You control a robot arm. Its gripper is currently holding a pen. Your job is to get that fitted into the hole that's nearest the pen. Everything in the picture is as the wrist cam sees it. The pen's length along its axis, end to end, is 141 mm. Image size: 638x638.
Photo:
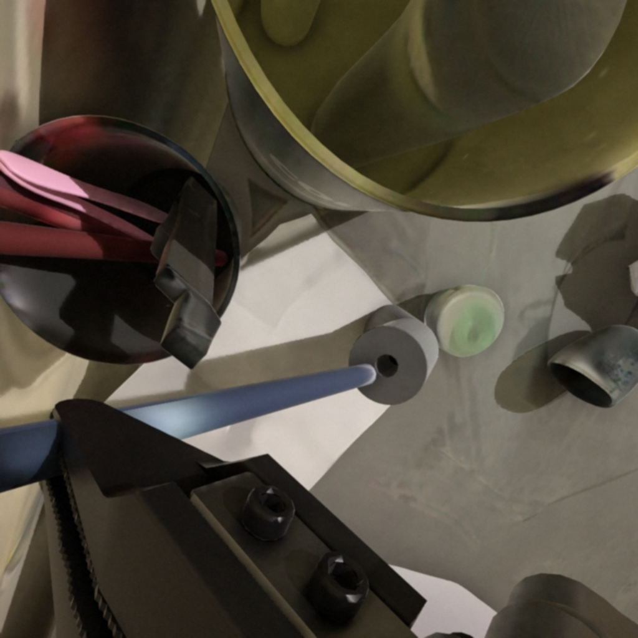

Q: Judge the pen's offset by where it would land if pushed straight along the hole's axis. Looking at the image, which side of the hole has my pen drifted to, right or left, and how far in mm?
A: Left, 7.7 mm
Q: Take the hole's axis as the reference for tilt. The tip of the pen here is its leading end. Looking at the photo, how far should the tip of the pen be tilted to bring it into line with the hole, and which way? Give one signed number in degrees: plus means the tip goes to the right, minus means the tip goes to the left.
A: -9.0°
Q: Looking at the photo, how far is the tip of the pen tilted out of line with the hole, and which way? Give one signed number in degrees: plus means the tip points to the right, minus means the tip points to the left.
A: 9.0°
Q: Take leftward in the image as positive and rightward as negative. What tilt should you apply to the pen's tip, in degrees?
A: 9.0°
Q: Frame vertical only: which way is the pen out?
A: Toward the bottom
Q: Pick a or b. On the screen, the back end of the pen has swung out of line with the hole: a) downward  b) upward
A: b
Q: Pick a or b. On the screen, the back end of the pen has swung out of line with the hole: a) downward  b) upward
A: b
